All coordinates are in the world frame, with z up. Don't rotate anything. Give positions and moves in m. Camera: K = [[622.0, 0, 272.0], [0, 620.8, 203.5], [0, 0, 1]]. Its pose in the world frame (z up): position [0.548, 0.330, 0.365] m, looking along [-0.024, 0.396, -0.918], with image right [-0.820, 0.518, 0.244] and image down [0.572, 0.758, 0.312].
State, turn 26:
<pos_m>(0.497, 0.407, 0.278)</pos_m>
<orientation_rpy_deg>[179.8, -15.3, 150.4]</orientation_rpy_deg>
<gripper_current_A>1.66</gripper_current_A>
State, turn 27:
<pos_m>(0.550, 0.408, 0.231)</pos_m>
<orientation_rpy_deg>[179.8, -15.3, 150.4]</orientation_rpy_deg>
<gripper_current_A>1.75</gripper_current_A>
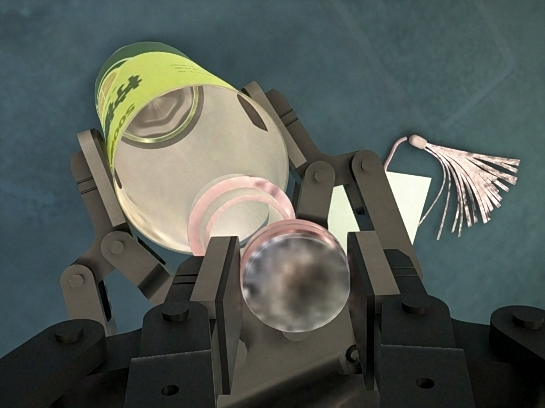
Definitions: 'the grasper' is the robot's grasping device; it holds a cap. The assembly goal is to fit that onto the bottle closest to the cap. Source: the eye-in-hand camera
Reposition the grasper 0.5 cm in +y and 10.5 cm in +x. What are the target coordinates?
(0.655, 0.413, 0.231)
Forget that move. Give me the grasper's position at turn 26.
(0.497, 0.407, 0.278)
